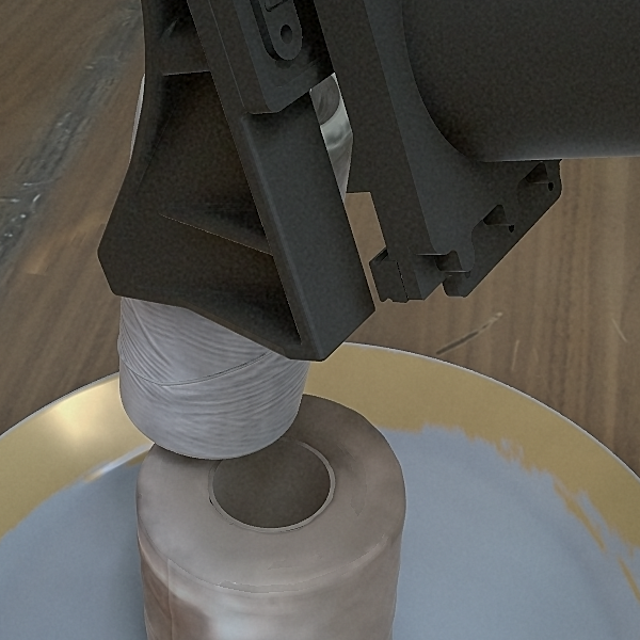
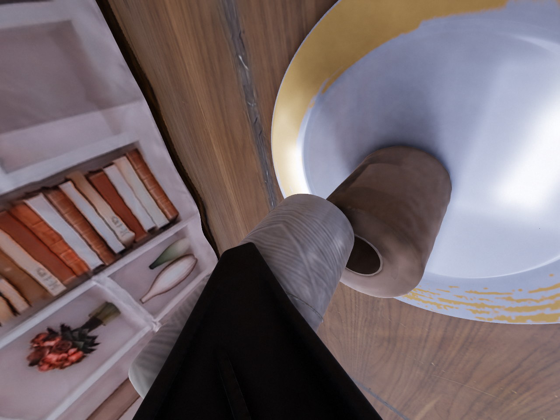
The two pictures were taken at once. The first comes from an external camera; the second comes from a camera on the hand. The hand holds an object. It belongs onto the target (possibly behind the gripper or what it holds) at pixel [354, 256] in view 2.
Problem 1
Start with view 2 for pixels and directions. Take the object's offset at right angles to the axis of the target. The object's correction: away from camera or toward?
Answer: Away from the camera.

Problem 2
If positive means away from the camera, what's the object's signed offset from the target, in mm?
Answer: -8 mm

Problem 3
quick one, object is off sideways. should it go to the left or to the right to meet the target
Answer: to the right

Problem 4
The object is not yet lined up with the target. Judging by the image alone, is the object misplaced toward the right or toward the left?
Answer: Toward the left

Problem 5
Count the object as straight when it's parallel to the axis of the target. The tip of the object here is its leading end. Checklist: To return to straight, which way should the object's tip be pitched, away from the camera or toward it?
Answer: The tip should be pitched 3° toward the camera.
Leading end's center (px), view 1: (209, 398)
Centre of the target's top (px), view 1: (273, 480)
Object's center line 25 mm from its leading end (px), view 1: (218, 331)
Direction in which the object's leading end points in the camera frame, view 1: [-0.18, 0.74, 0.64]
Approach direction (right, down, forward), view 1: [-0.06, 0.76, 0.64]
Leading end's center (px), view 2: (314, 225)
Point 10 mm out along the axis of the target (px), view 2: (346, 267)
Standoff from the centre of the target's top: 6 mm
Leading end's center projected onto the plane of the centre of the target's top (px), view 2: (320, 219)
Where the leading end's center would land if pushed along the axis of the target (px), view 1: (210, 415)
